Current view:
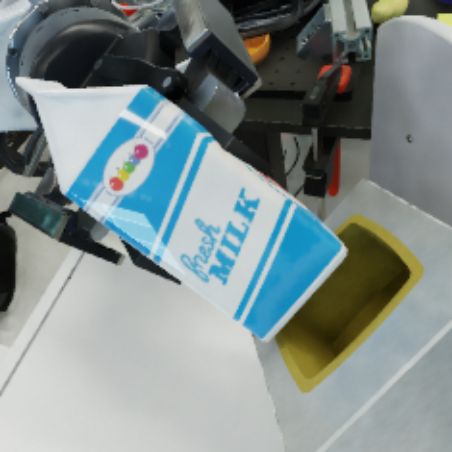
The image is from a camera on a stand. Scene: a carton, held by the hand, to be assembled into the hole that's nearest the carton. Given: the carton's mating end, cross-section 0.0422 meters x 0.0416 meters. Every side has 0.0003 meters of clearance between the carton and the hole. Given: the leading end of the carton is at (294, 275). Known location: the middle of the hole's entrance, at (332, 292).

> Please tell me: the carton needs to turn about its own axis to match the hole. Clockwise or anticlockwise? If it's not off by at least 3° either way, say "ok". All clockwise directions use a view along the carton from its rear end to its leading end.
ok

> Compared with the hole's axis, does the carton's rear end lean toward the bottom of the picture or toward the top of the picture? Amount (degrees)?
1° up

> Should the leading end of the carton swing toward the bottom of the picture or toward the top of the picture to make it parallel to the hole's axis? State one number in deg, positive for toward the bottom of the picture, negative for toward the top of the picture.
-1

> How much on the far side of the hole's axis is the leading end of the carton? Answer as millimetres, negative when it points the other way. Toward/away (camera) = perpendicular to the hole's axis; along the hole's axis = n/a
20

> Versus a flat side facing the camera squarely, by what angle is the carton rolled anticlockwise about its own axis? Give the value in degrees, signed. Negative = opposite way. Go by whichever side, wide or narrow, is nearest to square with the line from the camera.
-10

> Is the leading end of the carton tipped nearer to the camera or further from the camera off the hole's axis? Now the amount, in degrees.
4° nearer
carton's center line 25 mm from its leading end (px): (236, 231)
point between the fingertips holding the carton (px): (208, 217)
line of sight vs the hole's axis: 59°
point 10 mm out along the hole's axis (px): (306, 273)
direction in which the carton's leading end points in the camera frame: [0.79, 0.60, 0.07]
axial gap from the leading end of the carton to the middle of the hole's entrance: 2 mm
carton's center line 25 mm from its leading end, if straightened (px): (237, 233)
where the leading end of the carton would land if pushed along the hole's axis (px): (300, 279)
